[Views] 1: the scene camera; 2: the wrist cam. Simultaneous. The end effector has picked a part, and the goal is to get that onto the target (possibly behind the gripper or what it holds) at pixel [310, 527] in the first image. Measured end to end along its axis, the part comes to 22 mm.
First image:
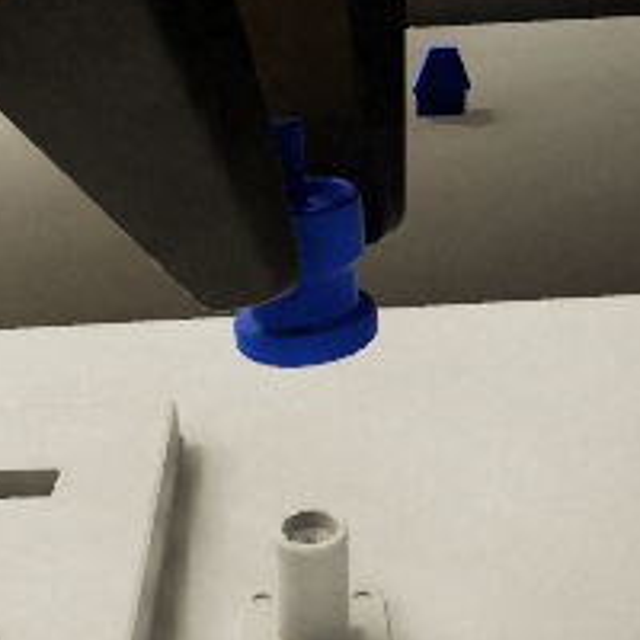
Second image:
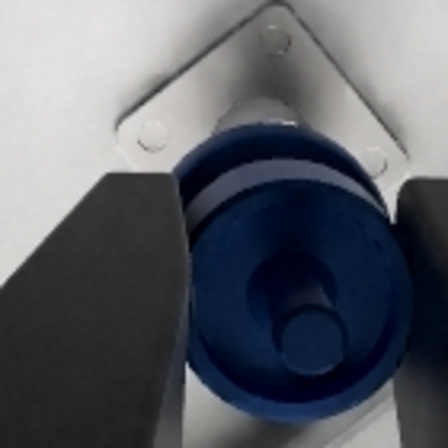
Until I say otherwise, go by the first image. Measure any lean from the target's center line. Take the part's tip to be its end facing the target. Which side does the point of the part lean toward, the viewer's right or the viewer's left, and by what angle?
The viewer's right, 4°

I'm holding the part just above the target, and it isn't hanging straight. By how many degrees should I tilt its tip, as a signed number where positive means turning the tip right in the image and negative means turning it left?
-4°

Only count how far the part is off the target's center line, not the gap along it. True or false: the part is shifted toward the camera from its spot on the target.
False

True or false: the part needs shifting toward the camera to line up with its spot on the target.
True

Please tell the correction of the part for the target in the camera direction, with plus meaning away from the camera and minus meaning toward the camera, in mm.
-3 mm
